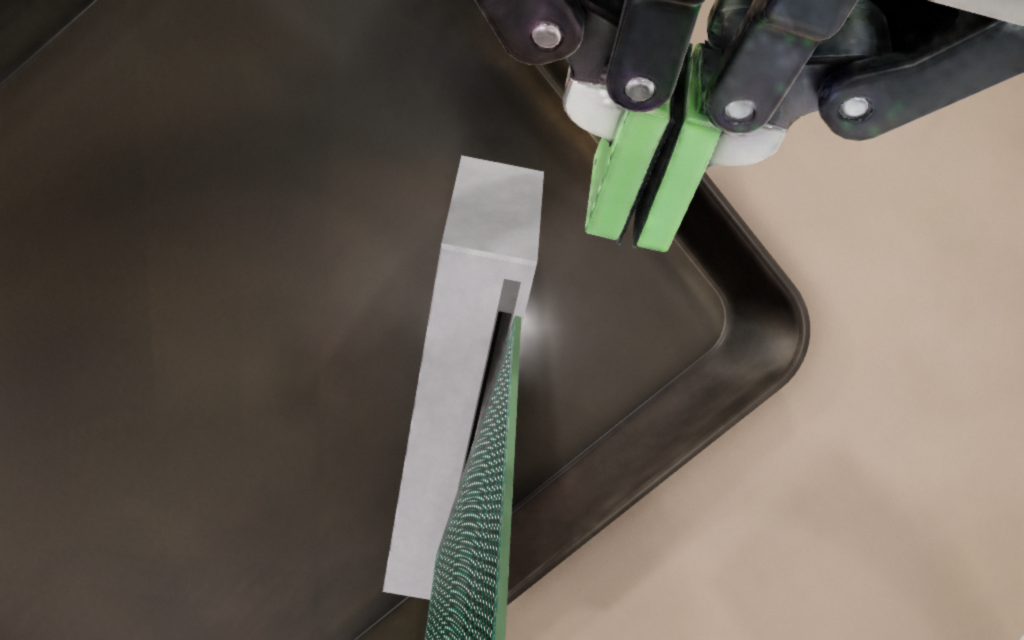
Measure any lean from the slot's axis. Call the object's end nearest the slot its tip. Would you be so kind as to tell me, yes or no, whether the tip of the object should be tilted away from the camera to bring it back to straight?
No
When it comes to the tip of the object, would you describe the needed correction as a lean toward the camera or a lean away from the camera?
Toward
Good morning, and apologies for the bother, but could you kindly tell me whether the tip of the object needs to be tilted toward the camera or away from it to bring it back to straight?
Toward
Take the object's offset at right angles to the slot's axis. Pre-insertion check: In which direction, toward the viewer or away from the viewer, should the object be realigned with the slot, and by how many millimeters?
Away from the viewer, 15.0 mm
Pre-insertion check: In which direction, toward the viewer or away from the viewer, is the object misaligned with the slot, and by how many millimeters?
Toward the viewer, 15.0 mm
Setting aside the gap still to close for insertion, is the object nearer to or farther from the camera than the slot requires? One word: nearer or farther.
nearer
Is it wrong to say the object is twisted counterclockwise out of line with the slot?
Yes
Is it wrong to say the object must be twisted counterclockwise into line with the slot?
No
